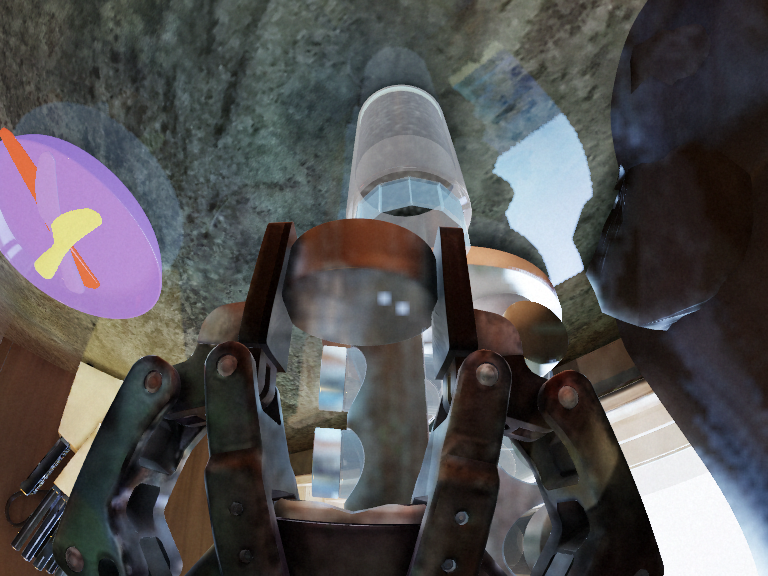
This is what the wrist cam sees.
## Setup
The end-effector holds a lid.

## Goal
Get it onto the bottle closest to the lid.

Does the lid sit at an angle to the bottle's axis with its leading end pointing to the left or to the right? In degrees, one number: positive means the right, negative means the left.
1.1
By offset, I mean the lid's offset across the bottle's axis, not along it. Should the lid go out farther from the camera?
Yes
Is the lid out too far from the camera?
No
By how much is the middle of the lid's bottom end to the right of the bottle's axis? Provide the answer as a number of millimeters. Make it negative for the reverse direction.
-14.8
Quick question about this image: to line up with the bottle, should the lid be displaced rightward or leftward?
It should be displaced rightward.
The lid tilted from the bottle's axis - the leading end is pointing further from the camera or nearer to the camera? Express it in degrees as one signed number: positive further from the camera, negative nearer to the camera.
-6.2
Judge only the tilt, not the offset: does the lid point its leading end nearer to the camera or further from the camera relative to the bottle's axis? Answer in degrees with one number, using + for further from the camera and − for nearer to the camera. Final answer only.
-6.2
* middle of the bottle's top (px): (411, 248)
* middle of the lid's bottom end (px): (362, 267)
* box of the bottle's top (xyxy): [352, 202, 470, 286]
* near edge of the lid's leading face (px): (356, 216)
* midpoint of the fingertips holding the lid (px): (363, 242)
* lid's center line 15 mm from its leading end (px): (359, 313)
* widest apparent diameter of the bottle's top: 118 px
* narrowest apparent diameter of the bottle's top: 84 px
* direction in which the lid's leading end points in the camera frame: [0.02, -0.84, 0.54]
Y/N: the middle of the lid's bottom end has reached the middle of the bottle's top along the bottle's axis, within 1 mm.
no
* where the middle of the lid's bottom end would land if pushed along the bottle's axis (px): (363, 245)
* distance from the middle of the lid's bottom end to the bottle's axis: 14.9 mm
